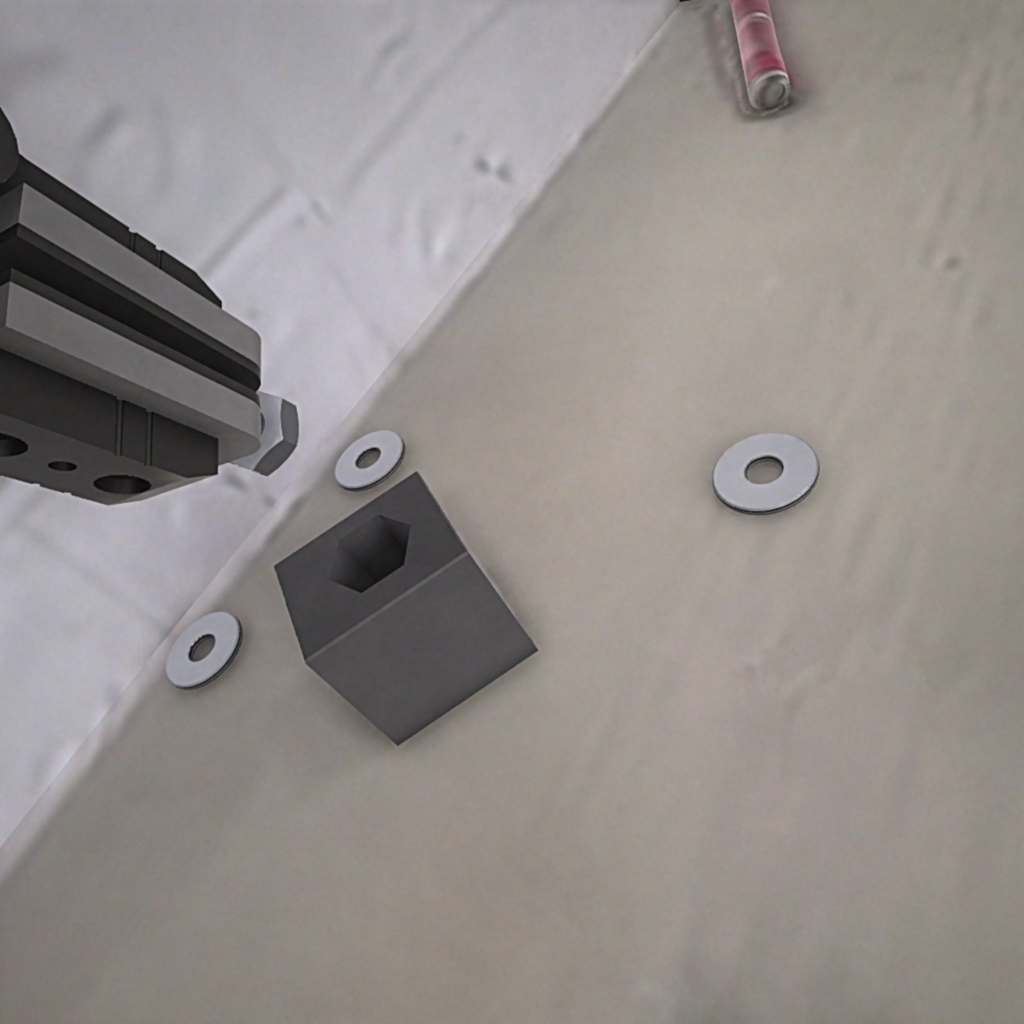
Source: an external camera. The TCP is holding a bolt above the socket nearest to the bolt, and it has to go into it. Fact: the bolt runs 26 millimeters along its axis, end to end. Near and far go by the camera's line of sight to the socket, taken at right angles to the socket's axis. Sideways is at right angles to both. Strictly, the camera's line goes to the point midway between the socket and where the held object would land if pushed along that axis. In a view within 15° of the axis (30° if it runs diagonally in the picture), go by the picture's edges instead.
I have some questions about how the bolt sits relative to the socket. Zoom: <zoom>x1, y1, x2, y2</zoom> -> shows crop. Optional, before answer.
<zoom>150, 340, 440, 630</zoom>
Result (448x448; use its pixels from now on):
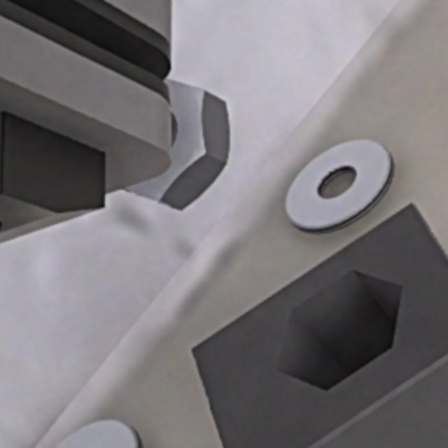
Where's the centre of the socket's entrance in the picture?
[339, 328]
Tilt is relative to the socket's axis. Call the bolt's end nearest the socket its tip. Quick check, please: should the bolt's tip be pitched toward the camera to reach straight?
Yes
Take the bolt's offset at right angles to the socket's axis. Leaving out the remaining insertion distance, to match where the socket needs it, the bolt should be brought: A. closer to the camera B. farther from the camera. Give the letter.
A
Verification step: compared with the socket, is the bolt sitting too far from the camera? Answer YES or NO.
YES
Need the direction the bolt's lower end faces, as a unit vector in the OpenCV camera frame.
[0.45, 0.25, 0.86]
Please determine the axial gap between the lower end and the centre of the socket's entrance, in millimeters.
29 mm
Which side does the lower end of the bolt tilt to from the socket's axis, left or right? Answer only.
Right
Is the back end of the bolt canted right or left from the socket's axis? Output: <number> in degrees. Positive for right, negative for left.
-18.3
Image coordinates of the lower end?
[184, 150]
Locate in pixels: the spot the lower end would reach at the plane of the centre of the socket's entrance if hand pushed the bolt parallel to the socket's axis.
[330, 321]
